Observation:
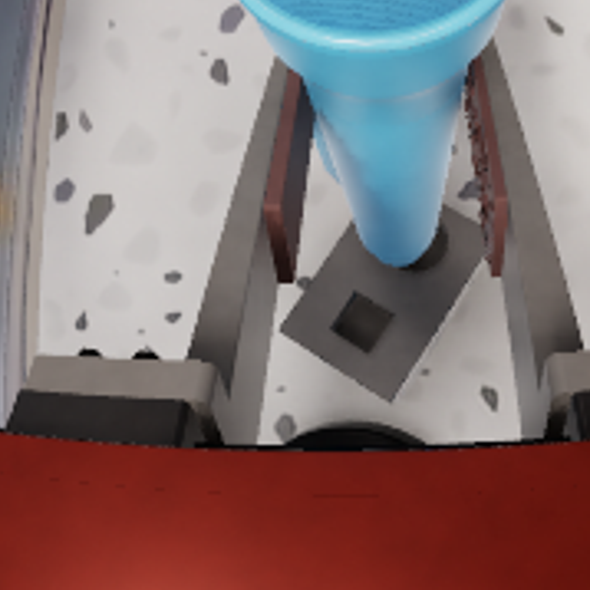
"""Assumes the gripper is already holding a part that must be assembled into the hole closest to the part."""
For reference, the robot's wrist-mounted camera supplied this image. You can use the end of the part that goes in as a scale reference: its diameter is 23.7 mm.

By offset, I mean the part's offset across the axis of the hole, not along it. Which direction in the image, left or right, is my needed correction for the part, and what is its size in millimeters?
Right, 6.7 mm
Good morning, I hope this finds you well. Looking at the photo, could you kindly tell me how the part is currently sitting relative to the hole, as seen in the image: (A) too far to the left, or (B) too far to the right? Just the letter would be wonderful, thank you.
A
